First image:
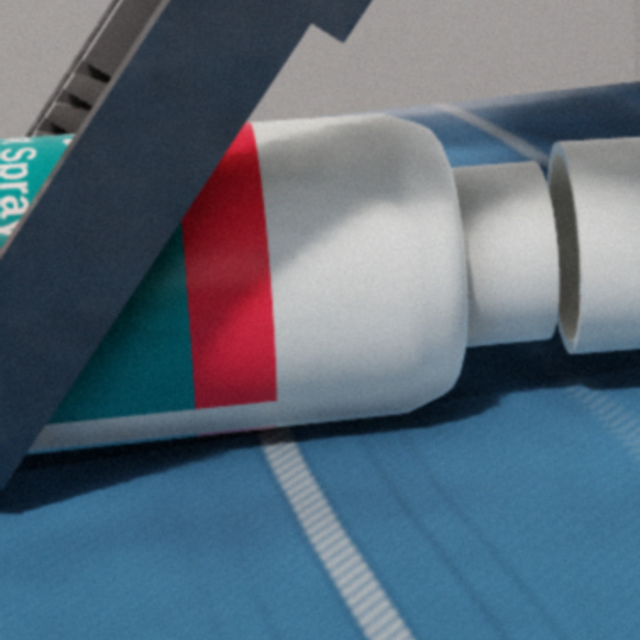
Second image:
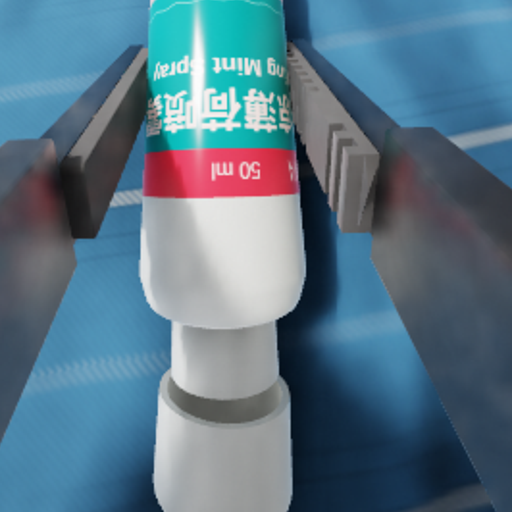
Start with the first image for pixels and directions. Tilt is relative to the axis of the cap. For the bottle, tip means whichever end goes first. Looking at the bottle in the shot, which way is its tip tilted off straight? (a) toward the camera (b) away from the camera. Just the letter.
b

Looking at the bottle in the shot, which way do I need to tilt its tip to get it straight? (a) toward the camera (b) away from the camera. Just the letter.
a
